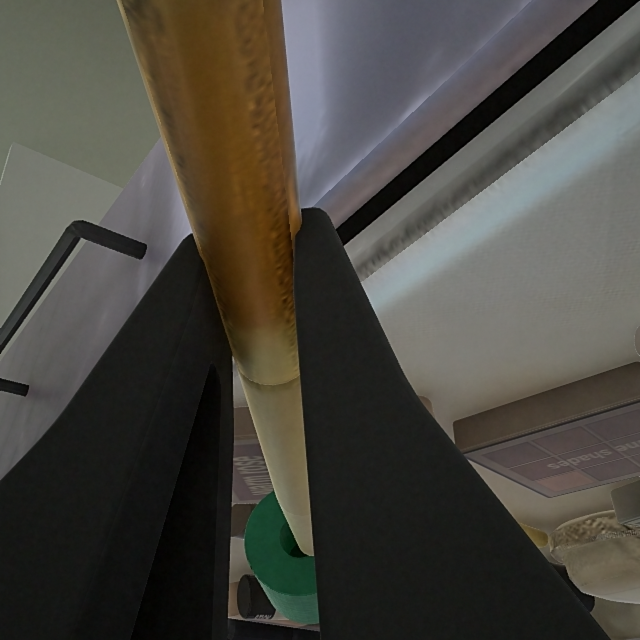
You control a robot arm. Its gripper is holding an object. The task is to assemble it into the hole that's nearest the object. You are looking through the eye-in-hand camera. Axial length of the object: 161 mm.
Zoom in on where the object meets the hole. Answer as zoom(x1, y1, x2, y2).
zoom(210, 440, 410, 640)
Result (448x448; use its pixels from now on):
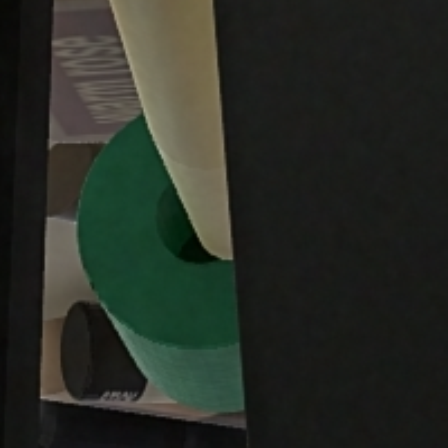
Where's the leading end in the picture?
[231, 227]
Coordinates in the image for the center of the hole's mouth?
[199, 216]
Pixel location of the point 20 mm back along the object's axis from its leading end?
[214, 158]
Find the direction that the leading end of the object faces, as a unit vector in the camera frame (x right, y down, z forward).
[0.07, 0.59, 0.81]
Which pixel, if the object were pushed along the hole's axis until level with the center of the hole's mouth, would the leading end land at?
[240, 270]
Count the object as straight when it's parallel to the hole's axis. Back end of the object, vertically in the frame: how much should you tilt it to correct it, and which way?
3°, down
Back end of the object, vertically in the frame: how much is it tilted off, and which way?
3°, up
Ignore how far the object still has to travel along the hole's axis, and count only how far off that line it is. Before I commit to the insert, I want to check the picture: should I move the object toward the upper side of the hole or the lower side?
Move it toward the upper side in the picture.
